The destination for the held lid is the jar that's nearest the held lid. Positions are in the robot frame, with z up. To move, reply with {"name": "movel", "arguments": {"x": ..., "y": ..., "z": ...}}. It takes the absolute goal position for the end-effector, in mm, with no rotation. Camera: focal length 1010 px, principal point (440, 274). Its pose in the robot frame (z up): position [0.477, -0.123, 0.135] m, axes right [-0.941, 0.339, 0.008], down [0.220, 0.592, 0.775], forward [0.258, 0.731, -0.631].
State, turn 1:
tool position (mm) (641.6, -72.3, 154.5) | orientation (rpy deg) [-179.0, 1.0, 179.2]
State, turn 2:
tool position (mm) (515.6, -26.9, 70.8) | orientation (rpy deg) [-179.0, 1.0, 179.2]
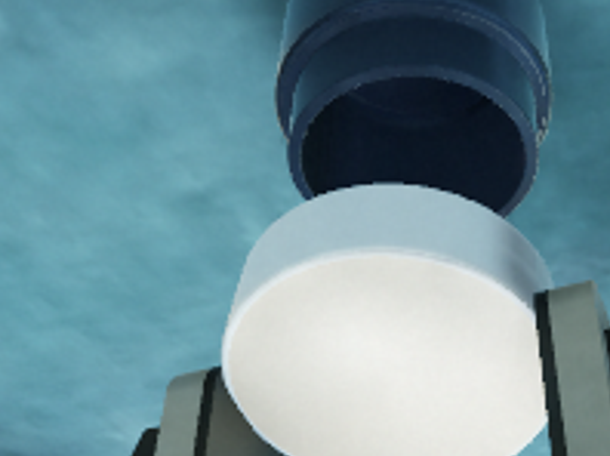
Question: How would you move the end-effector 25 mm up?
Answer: {"name": "movel", "arguments": {"x": 515.6, "y": -26.9, "z": 95.8}}
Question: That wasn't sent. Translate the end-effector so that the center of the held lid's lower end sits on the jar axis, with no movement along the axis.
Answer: {"name": "movel", "arguments": {"x": 514.0, "y": -26.2, "z": 70.8}}
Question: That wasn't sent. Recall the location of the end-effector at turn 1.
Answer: (641.6, -72.3, 154.5)
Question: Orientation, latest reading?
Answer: [-179.0, 1.0, 179.2]
